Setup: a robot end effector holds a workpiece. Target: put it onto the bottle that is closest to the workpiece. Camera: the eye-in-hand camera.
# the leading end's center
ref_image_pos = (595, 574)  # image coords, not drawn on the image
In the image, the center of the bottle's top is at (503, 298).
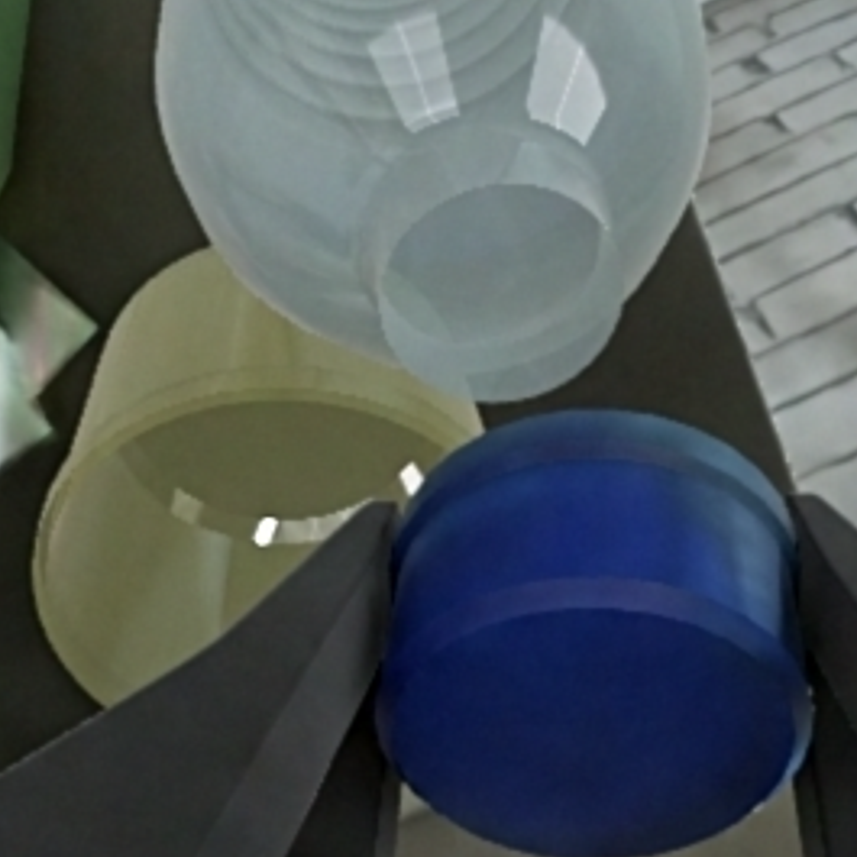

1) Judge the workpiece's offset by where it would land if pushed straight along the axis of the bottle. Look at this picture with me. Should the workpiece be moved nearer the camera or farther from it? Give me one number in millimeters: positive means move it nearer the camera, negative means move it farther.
+10.0 mm

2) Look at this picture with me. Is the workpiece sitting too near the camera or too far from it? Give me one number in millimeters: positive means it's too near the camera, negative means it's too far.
-10.0 mm

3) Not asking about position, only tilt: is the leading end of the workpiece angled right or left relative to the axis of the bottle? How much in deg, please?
12.6° right
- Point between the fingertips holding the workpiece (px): (593, 552)
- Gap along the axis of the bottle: 33.4 mm
